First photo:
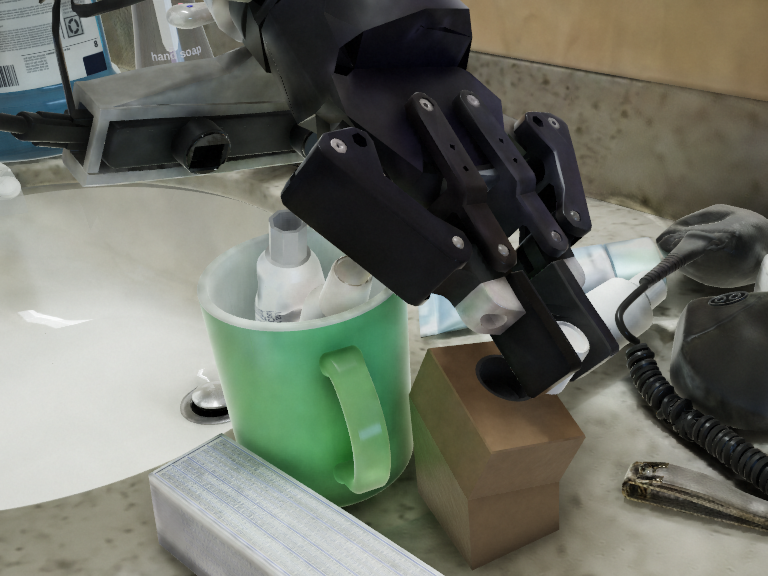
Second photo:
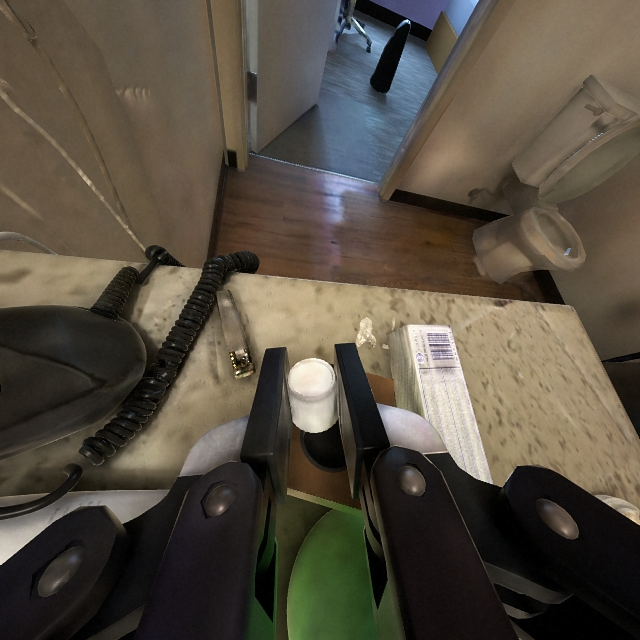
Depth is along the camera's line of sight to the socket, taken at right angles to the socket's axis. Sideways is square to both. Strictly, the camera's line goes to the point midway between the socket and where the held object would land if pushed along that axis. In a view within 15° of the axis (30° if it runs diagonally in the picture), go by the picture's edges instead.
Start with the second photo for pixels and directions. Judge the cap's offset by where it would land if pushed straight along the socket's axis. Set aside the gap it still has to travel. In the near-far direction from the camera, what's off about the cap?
It's too far from the camera.
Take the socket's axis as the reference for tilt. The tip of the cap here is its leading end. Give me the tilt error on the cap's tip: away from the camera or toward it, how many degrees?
Toward the camera, 3.3°
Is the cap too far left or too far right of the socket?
left
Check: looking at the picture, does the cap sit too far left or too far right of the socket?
Too far left
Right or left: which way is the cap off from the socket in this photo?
It's off to the left.
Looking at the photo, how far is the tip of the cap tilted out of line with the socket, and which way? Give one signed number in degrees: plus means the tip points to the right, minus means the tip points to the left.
8.3°
